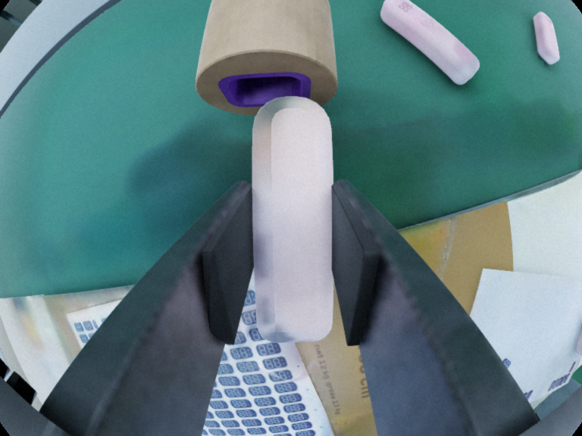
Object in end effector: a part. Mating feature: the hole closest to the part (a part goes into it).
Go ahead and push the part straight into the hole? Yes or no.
No. Turn the part 4.1° counterclockwise, as seen from its rear end. Move the part 11 mm left and 2 mm away from the camera. Then guide it straight in.
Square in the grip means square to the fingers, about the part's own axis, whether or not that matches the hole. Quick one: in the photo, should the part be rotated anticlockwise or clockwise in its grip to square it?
It should be rotated anticlockwise in its grip.
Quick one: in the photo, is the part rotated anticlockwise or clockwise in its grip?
It's rotated clockwise in its grip.
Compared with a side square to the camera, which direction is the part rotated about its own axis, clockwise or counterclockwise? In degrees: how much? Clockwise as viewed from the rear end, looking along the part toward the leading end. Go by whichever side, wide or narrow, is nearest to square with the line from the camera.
clockwise, 2.6°
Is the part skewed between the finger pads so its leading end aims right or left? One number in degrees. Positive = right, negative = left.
-0.2
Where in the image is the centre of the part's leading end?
[291, 103]
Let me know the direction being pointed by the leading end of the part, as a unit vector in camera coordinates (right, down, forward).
[-0.01, -1.00, -0.03]
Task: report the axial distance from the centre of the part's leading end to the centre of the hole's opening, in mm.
7 mm
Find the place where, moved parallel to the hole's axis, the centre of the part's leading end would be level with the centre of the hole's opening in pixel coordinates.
[291, 89]
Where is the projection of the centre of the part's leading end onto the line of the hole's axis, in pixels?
[265, 106]
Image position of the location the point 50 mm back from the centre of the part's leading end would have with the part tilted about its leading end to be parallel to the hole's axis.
[291, 224]
